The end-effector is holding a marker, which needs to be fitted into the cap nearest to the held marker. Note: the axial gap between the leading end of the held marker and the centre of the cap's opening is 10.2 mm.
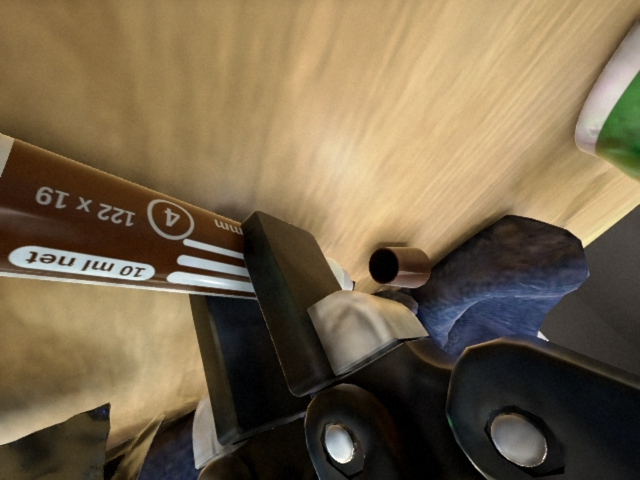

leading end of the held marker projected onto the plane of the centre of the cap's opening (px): [369, 286]
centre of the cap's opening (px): [383, 265]
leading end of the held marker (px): [354, 286]
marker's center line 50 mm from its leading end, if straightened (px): [237, 289]
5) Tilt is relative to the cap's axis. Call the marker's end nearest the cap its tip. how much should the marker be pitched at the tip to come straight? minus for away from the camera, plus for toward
+11.4°
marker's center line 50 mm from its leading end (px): [261, 264]
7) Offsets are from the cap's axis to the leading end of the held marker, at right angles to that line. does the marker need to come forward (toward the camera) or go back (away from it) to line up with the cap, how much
forward, 7.0 mm
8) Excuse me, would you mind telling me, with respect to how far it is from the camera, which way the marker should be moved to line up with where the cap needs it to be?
Nearer the camera
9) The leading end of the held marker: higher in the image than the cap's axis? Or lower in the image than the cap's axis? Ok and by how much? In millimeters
lower, 8.5 mm
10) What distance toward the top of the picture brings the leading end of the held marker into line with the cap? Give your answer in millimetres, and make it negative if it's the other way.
+8.5
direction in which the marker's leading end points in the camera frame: [0.58, 0.25, 0.77]
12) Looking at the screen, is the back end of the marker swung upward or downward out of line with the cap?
upward
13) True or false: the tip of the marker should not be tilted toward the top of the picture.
False
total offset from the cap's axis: 11.0 mm
